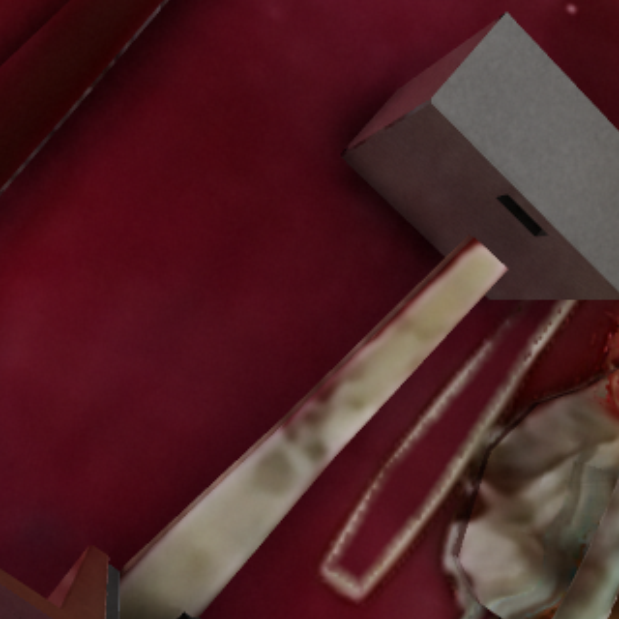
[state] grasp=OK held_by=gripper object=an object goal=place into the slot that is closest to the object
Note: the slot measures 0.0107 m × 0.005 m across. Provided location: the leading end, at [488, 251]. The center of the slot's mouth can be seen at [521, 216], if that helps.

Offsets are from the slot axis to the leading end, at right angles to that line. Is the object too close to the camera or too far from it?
Too far

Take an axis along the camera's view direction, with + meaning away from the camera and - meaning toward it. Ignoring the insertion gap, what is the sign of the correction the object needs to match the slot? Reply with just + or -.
-

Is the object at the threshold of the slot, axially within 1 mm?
No

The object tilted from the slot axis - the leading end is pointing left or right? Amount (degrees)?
Right, 4°

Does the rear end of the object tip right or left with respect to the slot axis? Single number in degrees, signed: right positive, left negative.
-4

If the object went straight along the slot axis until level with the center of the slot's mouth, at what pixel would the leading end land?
[517, 216]

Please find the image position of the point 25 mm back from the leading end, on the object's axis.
[393, 351]

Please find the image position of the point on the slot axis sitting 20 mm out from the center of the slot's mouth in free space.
[453, 299]

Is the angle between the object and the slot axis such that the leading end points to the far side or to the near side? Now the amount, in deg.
Near side, 14°

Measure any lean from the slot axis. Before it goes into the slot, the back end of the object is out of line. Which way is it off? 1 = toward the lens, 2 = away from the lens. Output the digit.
2
